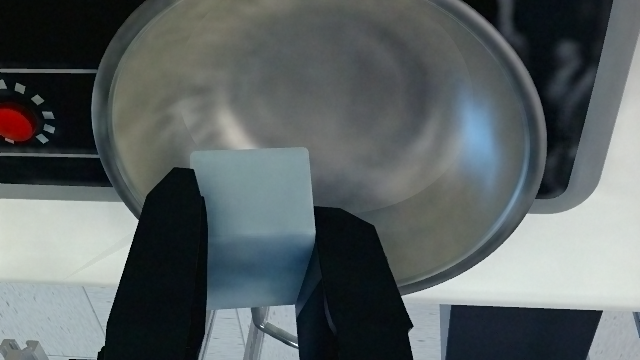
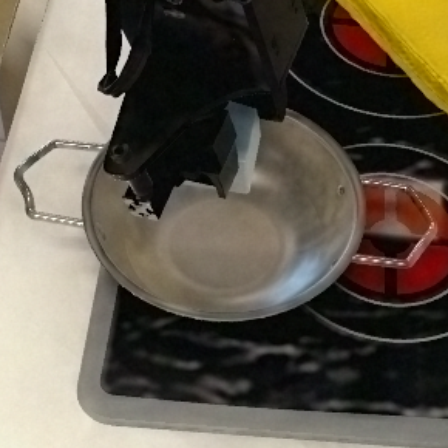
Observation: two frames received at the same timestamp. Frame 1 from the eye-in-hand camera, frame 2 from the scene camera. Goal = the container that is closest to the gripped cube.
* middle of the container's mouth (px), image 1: (312, 165)
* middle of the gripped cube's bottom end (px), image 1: (251, 188)
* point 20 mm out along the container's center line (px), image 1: (301, 231)
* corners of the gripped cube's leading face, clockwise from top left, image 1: (190, 149), (308, 144), (305, 222), (200, 227)
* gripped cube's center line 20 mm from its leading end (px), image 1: (254, 260)
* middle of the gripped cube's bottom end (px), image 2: (220, 159)
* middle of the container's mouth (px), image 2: (224, 198)
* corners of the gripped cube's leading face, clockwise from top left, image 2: (192, 125), (261, 134), (249, 195), (178, 185)
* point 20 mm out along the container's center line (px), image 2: (226, 162)
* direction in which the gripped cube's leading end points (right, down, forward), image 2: [0.01, 0.49, 0.87]
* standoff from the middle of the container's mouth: 4.8 mm
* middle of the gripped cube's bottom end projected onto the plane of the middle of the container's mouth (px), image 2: (219, 168)
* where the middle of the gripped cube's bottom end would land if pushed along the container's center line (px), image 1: (254, 173)

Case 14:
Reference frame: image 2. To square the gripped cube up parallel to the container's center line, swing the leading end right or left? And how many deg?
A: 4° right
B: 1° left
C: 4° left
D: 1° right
C

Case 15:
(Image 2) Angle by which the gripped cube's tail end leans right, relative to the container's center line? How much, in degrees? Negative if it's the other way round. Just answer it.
-4

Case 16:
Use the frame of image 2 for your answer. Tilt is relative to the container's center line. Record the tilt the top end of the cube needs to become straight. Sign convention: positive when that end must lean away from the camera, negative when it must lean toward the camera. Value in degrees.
11°

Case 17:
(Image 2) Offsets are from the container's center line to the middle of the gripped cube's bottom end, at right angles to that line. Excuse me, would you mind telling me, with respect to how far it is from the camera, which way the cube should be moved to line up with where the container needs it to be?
Nearer the camera

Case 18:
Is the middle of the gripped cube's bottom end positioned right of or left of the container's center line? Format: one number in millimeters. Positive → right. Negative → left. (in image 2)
-2.3

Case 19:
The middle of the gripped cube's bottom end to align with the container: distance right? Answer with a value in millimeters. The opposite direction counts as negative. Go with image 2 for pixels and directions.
+2.3
